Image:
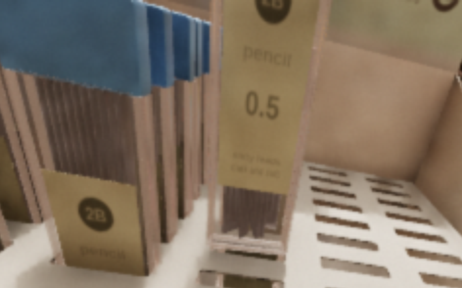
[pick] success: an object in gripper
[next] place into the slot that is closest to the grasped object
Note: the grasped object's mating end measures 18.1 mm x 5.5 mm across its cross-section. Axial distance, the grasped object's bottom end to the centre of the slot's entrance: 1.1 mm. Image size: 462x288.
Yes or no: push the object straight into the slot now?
No. Twist the object 5° clockwise, as seen from its top. Then guide it straight in.
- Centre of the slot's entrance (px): [248, 250]
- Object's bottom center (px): [247, 246]
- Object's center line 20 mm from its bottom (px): [256, 157]
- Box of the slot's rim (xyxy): [209, 240, 285, 261]
